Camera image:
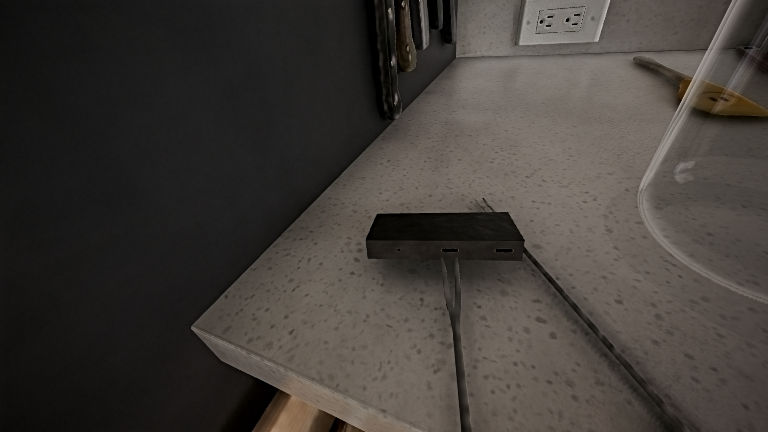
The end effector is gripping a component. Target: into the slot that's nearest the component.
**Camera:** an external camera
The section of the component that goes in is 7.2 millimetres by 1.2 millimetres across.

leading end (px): (449, 258)
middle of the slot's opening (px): (449, 250)
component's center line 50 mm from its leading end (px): (461, 376)
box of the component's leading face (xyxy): [440, 257, 457, 259]
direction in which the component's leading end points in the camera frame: [0.12, -0.55, 0.83]
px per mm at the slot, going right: 2.1
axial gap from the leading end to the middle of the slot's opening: 18.2 mm
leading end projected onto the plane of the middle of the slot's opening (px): (447, 238)
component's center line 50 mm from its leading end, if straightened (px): (458, 355)
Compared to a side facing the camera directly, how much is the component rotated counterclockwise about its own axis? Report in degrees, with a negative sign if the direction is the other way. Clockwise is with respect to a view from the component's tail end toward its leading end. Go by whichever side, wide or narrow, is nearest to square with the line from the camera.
-3
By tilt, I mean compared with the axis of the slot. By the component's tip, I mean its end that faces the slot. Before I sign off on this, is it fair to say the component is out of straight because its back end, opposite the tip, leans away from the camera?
Yes
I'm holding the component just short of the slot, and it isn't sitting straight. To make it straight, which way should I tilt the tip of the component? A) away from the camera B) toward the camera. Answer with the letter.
A
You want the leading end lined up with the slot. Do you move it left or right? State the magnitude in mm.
right, 0.7 mm
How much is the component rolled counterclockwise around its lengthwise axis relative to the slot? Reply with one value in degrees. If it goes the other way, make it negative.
2
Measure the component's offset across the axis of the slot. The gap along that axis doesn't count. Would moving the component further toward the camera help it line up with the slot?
No
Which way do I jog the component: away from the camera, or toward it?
away
